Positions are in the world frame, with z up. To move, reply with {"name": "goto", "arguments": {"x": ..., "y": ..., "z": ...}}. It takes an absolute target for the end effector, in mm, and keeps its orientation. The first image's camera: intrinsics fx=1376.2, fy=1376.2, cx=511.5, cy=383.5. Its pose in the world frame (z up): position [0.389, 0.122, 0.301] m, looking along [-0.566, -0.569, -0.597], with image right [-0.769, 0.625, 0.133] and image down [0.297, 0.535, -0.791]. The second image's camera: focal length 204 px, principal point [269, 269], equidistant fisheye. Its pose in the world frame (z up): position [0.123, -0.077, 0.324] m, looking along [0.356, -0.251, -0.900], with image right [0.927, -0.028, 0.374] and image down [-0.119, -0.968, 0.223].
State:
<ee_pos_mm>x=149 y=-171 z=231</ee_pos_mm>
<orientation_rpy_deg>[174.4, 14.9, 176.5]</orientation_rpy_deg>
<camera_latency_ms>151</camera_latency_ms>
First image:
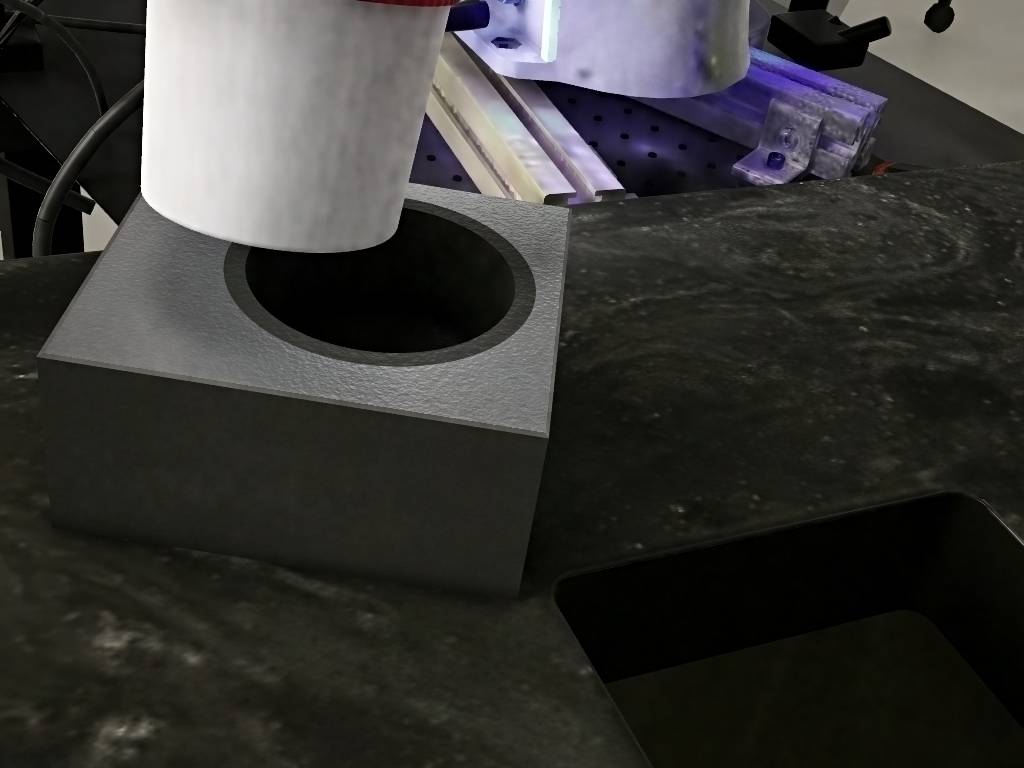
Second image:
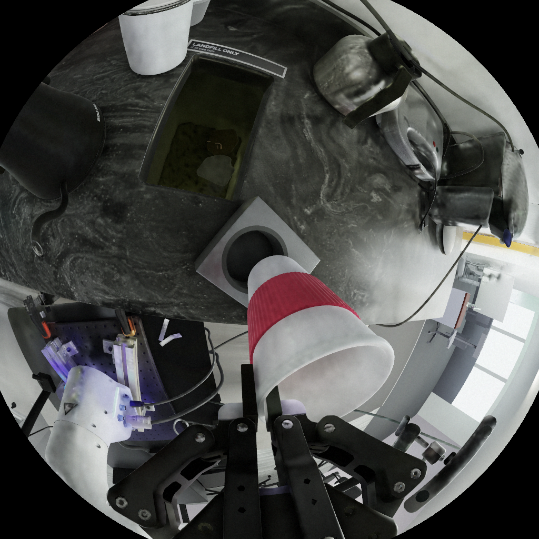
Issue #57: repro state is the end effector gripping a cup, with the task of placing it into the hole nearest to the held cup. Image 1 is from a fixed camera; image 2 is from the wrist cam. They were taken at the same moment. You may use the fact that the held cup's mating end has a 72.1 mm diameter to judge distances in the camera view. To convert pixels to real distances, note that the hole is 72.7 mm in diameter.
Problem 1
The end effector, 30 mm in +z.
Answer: {"name": "goto", "arguments": {"x": 149, "y": -171, "z": 261}}
